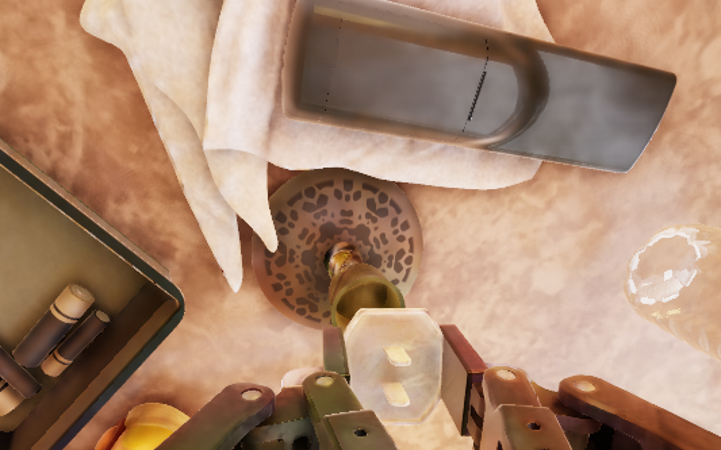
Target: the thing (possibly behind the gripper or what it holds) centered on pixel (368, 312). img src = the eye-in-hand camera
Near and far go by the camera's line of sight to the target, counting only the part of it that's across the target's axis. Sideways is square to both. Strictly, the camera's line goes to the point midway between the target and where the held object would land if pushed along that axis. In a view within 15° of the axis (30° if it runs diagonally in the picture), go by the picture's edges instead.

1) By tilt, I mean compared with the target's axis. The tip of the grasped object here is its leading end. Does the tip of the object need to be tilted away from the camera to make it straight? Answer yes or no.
no
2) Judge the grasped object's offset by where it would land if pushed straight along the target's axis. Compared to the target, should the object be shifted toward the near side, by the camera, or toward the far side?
Toward the near side, 6.6 mm.
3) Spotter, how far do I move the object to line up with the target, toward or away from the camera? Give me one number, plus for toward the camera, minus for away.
+6.6 mm
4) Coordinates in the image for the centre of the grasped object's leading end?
[390, 365]
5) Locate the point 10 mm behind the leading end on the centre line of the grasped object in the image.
[396, 375]
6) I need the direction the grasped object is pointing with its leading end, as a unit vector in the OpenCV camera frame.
[-0.07, -0.17, 0.98]
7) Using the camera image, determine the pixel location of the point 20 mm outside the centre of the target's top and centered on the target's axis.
[379, 334]
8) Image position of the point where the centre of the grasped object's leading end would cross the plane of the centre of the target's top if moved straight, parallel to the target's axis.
[372, 327]
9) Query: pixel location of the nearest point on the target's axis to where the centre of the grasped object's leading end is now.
[386, 348]
